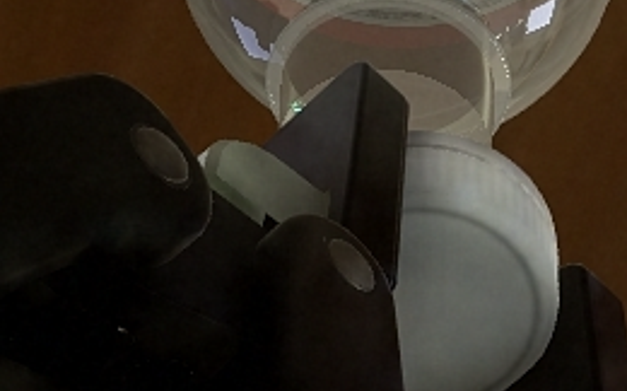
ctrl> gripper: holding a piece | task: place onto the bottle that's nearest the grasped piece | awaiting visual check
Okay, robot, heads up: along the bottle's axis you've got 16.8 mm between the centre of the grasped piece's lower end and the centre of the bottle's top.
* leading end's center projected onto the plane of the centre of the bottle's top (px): (424, 141)
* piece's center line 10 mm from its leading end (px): (419, 301)
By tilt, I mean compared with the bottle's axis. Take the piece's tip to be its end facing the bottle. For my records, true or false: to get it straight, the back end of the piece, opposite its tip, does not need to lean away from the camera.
False
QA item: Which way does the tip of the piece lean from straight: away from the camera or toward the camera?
The tip leans 15° away from the camera.
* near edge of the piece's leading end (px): (426, 128)
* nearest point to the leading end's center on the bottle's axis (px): (378, 257)
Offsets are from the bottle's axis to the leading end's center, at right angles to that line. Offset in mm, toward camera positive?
1.7 mm
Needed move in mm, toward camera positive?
-1.7 mm
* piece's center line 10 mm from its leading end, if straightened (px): (418, 321)
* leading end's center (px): (420, 248)
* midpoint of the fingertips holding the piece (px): (421, 235)
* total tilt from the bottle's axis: 15°
